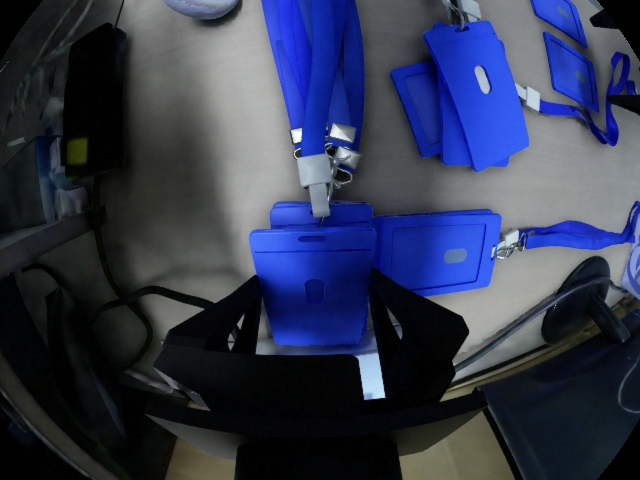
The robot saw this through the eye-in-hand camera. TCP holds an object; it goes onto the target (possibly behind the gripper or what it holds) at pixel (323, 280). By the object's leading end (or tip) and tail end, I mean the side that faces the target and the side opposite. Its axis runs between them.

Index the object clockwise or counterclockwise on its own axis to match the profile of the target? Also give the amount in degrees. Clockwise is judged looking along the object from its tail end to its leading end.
Counterclockwise, 1 degree

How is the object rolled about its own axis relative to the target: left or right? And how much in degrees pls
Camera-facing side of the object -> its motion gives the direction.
Right, 1 degree

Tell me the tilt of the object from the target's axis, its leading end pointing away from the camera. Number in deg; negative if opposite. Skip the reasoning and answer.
-17

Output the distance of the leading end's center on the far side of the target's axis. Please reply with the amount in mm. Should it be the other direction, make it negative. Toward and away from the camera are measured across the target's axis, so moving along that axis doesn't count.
2

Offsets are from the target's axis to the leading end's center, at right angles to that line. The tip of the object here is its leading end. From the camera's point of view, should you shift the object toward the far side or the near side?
The near side

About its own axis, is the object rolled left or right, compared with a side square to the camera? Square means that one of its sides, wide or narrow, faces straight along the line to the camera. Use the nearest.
Left

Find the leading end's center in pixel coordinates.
(315, 297)

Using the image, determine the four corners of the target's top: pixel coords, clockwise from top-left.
(268, 207), (372, 203), (367, 335), (284, 339)

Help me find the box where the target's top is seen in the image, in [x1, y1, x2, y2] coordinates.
[268, 203, 372, 339]

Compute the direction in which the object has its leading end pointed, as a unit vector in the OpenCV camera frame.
[-0.01, -0.58, 0.82]

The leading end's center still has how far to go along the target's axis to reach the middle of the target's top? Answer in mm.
19 mm

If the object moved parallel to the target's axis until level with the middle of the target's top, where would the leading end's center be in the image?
(314, 283)
